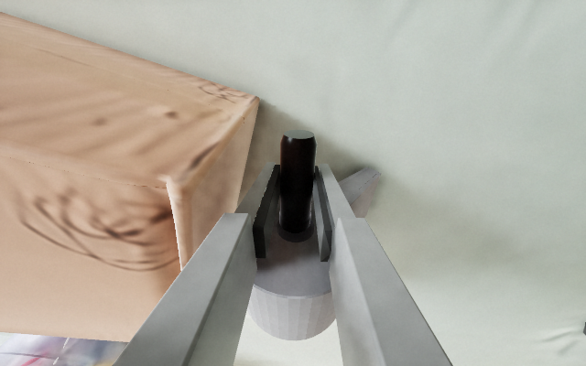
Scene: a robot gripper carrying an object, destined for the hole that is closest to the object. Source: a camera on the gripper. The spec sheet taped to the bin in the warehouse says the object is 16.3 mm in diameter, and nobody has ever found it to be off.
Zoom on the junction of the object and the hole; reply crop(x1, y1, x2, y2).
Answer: crop(200, 90, 380, 270)
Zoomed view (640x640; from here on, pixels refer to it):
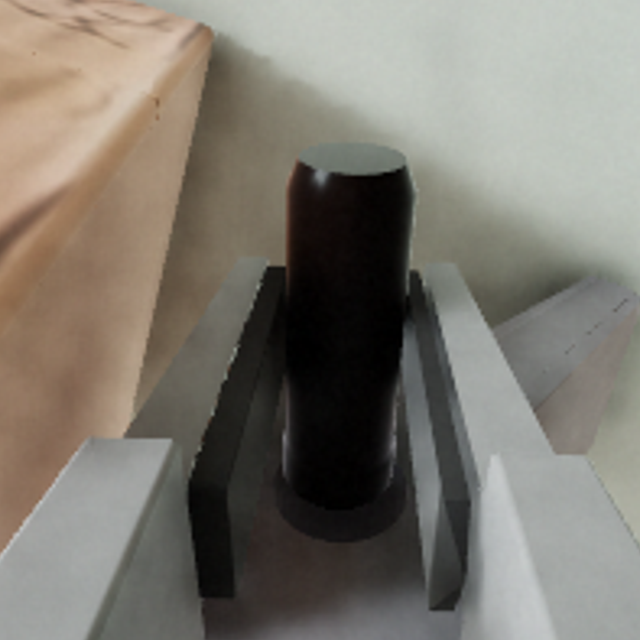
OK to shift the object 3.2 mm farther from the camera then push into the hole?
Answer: Not yet. That move goes the wrong way. Shift the object 3.2 mm closer to the camera. Then guide it straight in.
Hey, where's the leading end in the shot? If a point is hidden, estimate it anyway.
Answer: [338, 467]
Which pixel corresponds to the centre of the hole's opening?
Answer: [340, 485]
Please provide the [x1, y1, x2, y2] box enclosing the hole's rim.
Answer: [272, 438, 408, 542]
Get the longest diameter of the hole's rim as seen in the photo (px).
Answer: 136 px
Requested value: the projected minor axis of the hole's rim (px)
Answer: 104 px
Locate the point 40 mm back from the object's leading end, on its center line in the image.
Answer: [349, 217]
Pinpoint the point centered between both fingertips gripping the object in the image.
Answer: [345, 306]
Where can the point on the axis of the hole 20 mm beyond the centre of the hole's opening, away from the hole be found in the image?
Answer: [344, 378]
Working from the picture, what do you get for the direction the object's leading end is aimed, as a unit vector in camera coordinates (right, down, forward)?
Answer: [-0.03, 0.84, 0.53]
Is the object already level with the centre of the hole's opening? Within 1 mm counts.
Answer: Yes
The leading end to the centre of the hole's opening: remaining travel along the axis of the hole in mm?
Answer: 0.4 mm
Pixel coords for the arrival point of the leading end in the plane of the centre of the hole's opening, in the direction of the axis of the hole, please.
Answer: [338, 469]
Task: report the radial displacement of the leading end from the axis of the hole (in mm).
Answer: 3.3 mm
